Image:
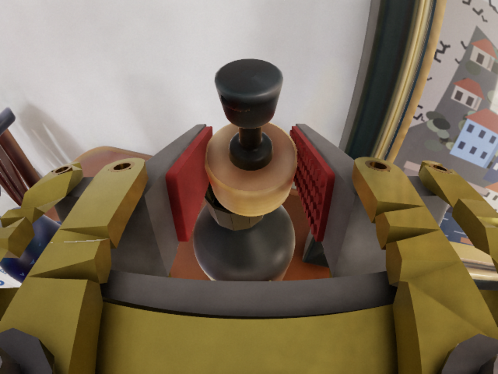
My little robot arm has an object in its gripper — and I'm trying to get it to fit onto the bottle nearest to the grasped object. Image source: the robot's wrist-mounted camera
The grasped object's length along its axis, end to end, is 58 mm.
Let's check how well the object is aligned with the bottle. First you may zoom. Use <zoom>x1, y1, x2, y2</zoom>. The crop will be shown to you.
<zoom>120, 50, 350, 280</zoom>
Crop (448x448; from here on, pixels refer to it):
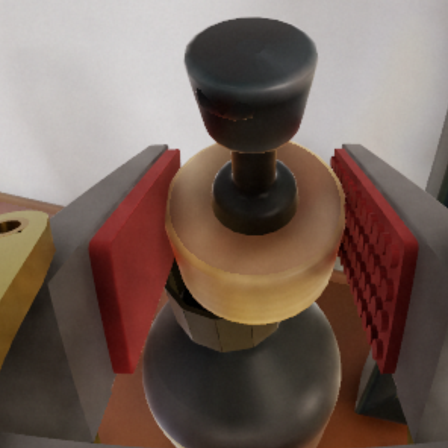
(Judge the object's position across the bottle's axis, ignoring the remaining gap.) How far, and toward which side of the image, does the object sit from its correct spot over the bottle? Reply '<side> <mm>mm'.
right 8.1mm
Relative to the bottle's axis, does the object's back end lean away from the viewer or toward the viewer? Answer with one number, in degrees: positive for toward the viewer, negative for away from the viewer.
+6.6
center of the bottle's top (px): [223, 262]
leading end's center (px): [256, 253]
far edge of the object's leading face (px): [248, 192]
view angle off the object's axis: 29.9°
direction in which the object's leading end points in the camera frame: [0.02, 0.47, 0.88]
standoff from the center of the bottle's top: 3.4 mm
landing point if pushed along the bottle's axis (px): [256, 261]
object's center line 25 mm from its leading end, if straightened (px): [252, 178]
